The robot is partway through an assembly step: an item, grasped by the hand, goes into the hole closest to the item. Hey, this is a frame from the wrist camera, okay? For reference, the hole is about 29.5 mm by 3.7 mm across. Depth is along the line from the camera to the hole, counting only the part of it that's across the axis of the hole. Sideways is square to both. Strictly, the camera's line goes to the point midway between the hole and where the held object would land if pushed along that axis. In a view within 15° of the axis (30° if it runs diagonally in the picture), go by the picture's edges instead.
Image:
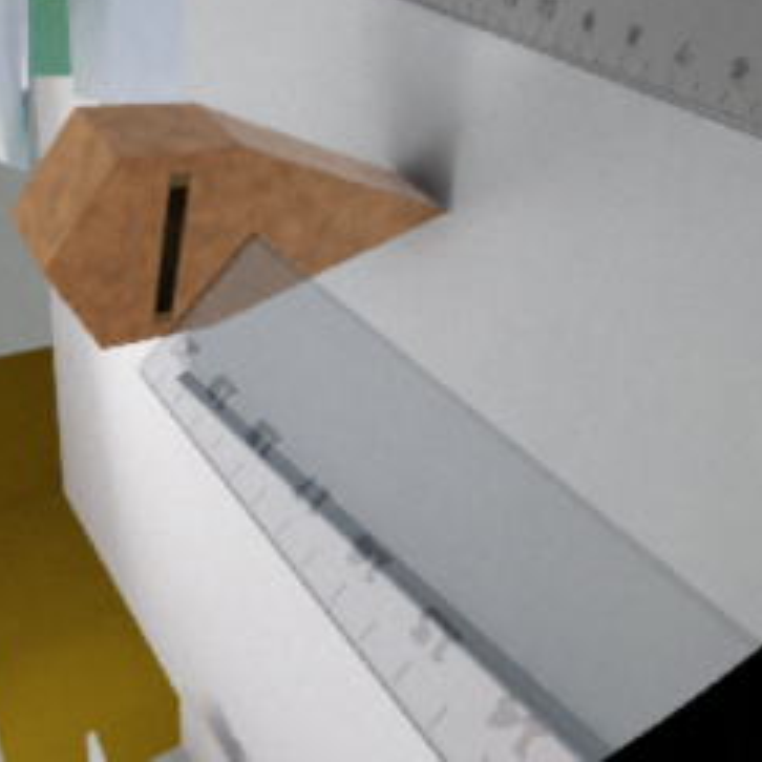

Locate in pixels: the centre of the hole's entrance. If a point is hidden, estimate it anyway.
[170, 253]

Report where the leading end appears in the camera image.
[197, 301]

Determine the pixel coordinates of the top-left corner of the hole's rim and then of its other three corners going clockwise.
[169, 187], [188, 185], [171, 311], [154, 314]

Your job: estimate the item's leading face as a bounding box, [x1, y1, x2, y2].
[135, 229, 259, 372]

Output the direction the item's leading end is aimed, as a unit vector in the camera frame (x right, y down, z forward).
[-0.58, -0.48, 0.66]

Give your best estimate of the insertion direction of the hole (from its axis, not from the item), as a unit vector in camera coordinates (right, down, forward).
[-0.50, -0.54, 0.68]

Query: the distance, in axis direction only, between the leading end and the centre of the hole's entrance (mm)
30 mm

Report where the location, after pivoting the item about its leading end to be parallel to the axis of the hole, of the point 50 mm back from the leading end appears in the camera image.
[404, 579]

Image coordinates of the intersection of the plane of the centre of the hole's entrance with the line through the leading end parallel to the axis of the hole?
[125, 205]

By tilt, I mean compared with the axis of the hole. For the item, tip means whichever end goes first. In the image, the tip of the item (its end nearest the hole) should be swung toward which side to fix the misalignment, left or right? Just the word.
right

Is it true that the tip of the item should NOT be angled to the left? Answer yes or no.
yes

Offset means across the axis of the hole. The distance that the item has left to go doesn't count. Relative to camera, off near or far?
Near

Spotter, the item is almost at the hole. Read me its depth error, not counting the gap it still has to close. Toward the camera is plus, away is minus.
+16 mm

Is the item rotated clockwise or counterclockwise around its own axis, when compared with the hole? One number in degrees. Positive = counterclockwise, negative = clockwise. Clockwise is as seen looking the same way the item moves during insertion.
-41

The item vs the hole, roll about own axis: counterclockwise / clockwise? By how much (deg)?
clockwise, 41 degrees
